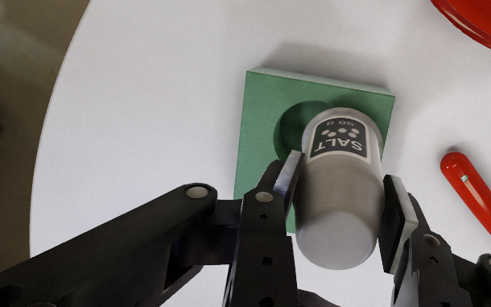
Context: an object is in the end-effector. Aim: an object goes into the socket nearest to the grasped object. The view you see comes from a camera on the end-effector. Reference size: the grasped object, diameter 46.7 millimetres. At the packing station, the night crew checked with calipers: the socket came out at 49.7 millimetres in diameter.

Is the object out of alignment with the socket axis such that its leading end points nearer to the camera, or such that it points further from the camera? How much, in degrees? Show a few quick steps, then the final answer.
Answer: Leading end at (342, 143)
50 mm back along its center line: (338, 201)
If it were straight, that would be at (341, 191)
The difference has a component of 10.5 px further from the camera
At about 2.19 px/mm, that's 10.5 / 2.19 = 4.8 mm
Its back end leans asin(4.8 / 50) = 6° that way, so its leading end points nearer to the camera
Final answer: Nearer, 6°
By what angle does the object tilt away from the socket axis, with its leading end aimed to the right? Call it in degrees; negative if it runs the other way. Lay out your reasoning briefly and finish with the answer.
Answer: Leading end at (342, 143)
50 mm back along its center line: (338, 201)
If it were straight, that would be at (341, 191)
The difference has a component of 2.0 px to the left
At about 2.42 px/mm, that's 2.0 / 2.42 = 0.8 mm
Its back end leans asin(0.8 / 50) = 1° that way, so its leading end points to the right
Final answer: +1
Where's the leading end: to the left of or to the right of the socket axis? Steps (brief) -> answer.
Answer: Leading end at (342, 143), socket at (314, 140)
Gap along the axis ≈ 4.4 mm
Pushed straight in, it lands at (342, 141)
Its miss has a component of 27.3 px to the right
Scale that way ≈ 1.67 px/mm
Offset = 27.3 / 1.67 = 16.3 mm
Final answer: Right
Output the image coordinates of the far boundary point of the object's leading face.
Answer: (337, 177)
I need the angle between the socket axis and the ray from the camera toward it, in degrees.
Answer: 23°
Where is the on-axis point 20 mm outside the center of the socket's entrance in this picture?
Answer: (310, 154)
